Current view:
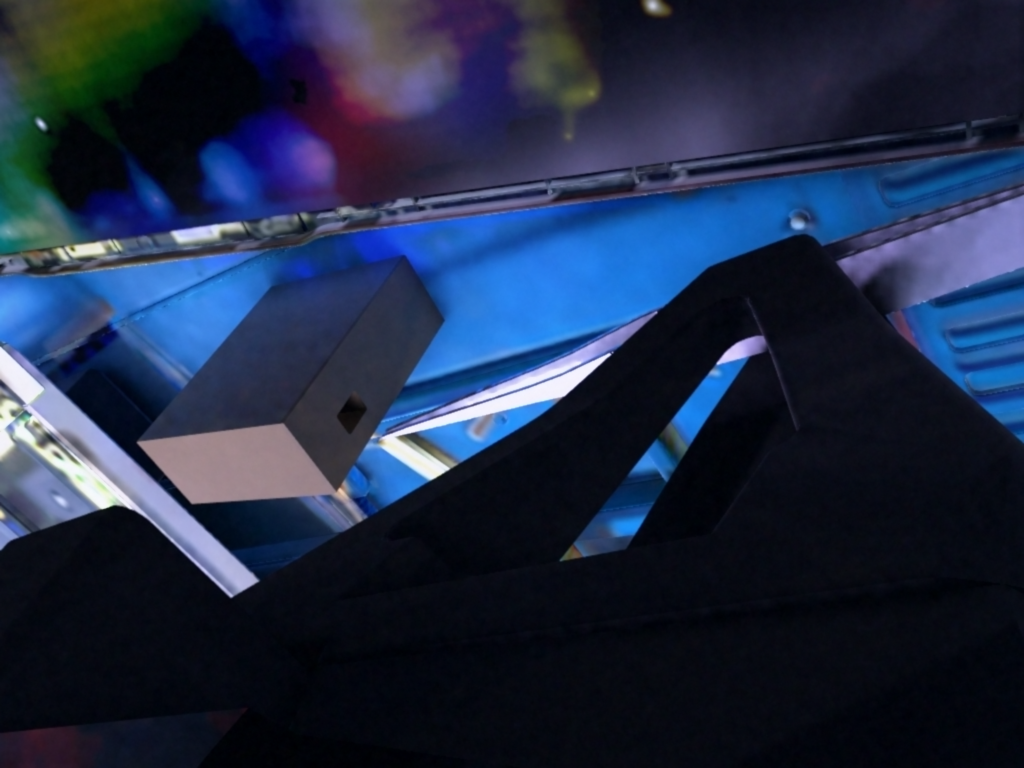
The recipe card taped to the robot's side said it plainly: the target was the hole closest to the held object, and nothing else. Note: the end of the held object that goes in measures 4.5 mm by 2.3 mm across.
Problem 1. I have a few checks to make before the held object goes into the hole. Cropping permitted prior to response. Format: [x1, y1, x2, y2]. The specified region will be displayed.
[260, 310, 530, 580]
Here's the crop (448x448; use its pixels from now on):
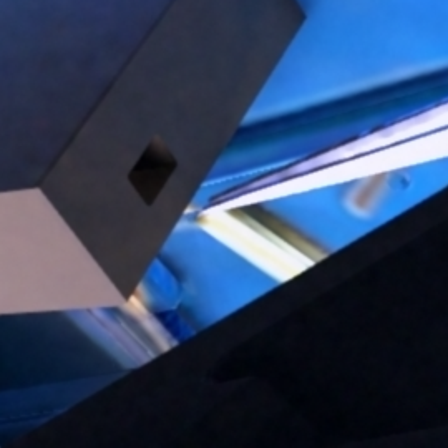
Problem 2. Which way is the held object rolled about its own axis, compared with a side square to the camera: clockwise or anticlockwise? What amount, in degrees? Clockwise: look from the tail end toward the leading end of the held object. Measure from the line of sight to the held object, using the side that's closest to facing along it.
30 degrees anticlockwise
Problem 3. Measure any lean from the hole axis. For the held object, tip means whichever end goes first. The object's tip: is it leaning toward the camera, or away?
away
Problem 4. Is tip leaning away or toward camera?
away
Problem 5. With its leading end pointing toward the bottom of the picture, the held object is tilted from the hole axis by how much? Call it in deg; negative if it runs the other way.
+9
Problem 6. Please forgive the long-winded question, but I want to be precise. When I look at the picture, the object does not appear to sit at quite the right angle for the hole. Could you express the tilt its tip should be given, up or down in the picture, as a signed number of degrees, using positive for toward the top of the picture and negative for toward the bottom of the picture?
+9°
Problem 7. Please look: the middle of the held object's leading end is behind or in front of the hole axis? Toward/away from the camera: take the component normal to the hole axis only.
behind
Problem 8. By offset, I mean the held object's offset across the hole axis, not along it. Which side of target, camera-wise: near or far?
Far.
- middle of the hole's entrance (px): (153, 170)
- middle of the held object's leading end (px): (207, 205)
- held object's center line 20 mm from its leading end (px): (358, 155)
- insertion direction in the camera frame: [-0.83, 0.11, 0.54]
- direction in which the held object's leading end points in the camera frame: [-0.78, 0.26, 0.57]
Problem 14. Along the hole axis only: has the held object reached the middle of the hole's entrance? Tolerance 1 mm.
yes
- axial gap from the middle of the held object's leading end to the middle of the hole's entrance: 0.4 mm
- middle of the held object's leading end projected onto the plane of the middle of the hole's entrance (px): (204, 205)
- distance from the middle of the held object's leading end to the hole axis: 8.1 mm
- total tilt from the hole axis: 9 degrees
